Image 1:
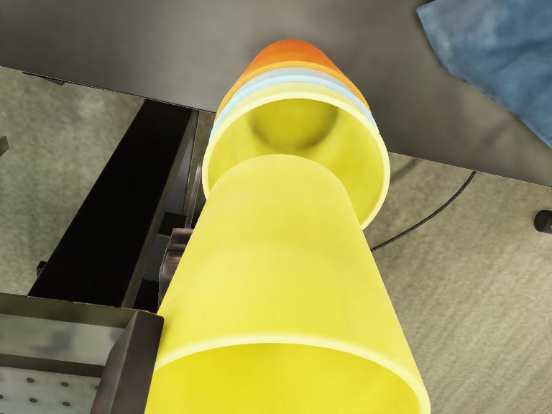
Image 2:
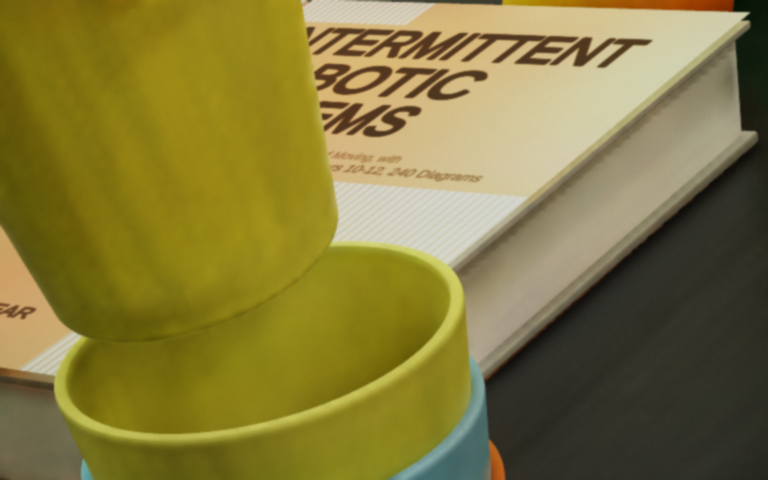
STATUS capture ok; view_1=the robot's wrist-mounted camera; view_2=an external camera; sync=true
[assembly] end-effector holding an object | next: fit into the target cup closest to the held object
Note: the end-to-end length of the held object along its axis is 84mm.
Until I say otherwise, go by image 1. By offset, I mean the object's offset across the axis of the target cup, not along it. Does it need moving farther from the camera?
No.
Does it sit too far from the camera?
Yes.
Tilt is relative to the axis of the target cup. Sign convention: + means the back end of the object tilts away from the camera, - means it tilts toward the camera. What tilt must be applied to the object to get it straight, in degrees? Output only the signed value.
-7
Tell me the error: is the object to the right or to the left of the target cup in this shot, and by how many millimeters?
To the left, 7.2 millimeters
